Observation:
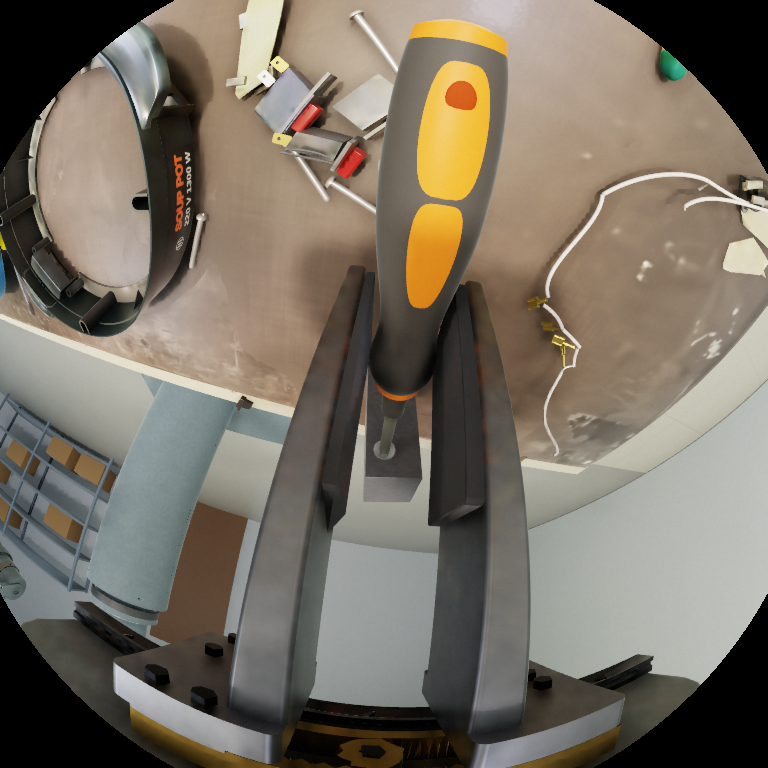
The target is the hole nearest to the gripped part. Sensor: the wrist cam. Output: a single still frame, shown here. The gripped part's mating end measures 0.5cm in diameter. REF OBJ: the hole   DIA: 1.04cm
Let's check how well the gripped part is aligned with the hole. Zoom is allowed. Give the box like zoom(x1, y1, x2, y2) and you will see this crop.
zoom(340, 400, 440, 500)
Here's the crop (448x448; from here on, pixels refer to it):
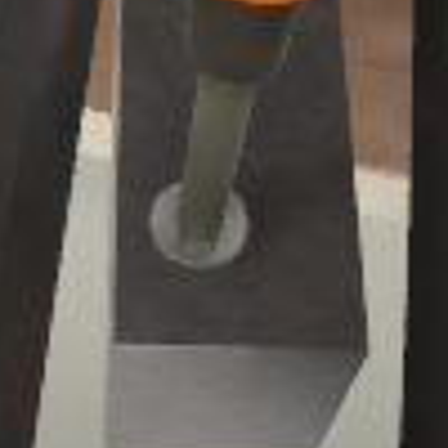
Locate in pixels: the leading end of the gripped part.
(193, 248)
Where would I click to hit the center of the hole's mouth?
(199, 222)
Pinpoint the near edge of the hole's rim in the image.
(191, 263)
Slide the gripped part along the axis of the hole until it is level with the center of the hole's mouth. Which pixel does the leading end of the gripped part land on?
(193, 249)
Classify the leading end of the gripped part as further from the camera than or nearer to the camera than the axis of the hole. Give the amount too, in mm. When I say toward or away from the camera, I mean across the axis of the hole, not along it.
Nearer, 3.5 mm
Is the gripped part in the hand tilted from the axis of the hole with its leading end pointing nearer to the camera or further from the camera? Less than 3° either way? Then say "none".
Further
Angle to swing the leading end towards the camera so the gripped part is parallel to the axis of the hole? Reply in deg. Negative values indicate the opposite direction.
5
